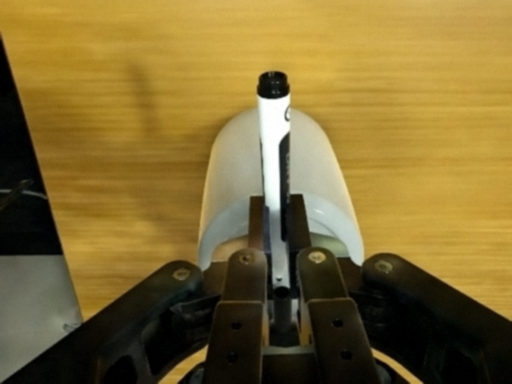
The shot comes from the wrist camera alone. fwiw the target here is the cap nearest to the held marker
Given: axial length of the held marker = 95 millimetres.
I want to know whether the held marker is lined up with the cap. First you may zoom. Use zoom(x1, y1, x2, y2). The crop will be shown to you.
zoom(210, 200, 350, 340)
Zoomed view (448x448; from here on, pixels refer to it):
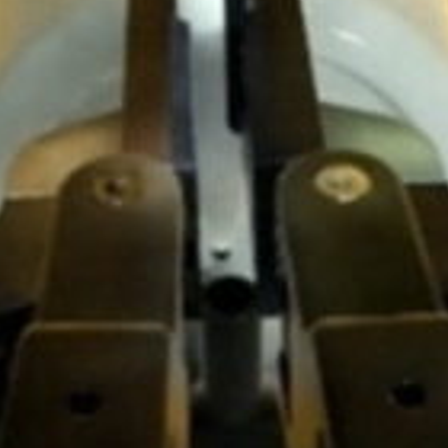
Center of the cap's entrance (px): (229, 296)
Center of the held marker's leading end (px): (221, 260)
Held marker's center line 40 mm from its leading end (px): (214, 42)
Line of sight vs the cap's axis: 48°
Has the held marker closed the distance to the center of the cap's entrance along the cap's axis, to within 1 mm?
No
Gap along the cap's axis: 13.9 mm
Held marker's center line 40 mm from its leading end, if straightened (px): (210, 14)
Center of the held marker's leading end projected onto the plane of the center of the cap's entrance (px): (224, 334)
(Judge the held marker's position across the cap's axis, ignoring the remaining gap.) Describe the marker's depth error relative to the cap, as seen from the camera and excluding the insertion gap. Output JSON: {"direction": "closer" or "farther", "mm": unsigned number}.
{"direction": "closer", "mm": 8.1}
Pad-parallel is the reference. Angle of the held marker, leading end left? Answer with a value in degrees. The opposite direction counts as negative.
0
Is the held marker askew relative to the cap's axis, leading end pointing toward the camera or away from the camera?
Away
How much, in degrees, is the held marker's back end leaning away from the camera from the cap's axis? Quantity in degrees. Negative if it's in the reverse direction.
-9
